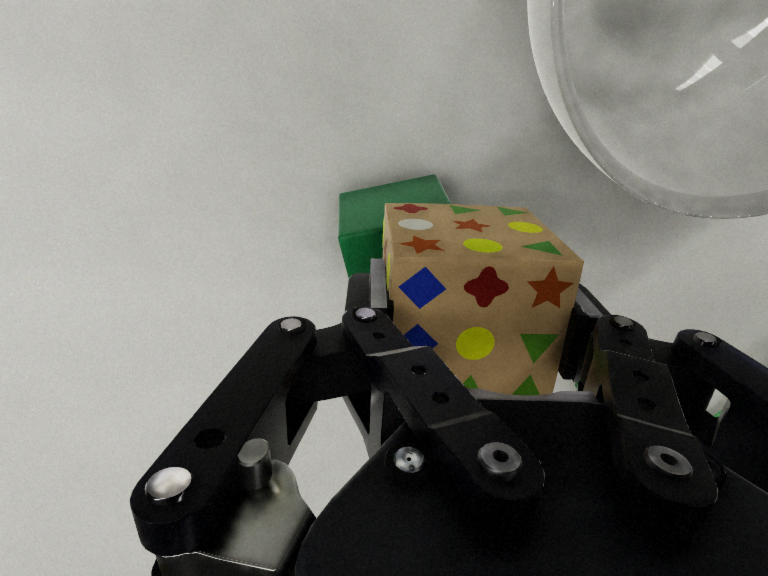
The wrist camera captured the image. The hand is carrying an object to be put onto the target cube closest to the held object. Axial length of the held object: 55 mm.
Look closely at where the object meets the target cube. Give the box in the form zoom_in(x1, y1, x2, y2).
zoom_in(240, 60, 580, 400)
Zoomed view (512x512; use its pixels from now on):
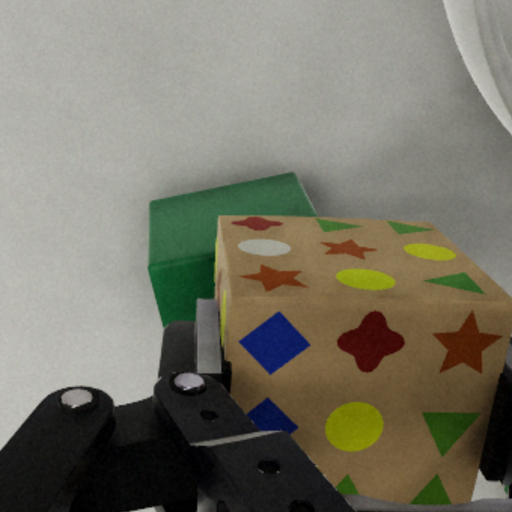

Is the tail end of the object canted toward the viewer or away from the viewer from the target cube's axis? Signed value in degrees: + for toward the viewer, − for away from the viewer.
+6

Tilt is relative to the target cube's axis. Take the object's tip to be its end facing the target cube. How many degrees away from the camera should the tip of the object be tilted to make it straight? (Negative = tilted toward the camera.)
-6°

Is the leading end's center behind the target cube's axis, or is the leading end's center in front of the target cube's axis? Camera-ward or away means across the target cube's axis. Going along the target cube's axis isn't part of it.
in front

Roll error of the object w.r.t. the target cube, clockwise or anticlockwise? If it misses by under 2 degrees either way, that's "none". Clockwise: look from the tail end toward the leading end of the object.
clockwise

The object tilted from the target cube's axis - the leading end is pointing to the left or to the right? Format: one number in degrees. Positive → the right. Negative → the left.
+1

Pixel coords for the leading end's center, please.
(314, 313)

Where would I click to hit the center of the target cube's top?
(251, 326)

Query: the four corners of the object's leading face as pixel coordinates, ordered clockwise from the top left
(218, 211), (431, 219), (398, 402), (210, 397)

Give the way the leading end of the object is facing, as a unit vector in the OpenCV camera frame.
[-0.02, -0.44, 0.90]

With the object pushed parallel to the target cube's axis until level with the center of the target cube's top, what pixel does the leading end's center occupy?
(307, 295)

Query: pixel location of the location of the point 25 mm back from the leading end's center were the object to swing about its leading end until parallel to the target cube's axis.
(334, 365)
